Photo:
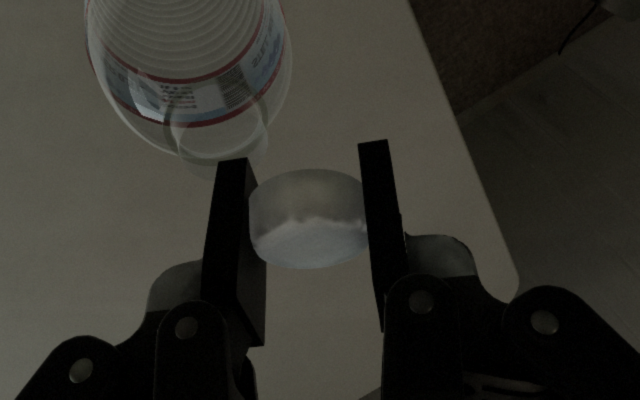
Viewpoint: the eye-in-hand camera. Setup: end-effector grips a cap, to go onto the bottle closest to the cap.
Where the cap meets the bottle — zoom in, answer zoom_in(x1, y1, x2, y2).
zoom_in(120, 0, 440, 320)
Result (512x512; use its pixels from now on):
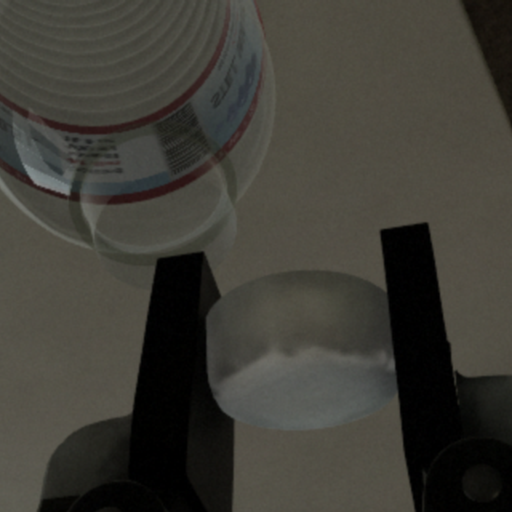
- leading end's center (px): (302,322)
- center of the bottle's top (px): (167,234)
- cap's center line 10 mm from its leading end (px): (306,384)
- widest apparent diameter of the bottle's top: 145 px
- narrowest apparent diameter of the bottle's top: 115 px
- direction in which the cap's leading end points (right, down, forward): [-0.07, -0.86, 0.51]
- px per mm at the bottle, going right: 6.4
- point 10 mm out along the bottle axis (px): (180,274)
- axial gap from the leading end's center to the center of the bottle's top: 21.2 mm
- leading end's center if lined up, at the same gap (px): (196,323)

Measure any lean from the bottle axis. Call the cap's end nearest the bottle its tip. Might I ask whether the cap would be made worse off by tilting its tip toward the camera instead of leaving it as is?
Yes

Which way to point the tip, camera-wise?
Away from the camera.

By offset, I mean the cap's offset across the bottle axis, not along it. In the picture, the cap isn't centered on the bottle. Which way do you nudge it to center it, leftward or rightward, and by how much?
Leftward, 14.1 mm

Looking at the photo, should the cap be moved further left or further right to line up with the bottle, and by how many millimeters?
Further left, 14.1 mm

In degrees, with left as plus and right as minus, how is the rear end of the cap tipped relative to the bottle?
+16.7°

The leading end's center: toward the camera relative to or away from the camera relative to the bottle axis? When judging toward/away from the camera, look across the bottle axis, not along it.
away

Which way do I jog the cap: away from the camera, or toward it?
toward
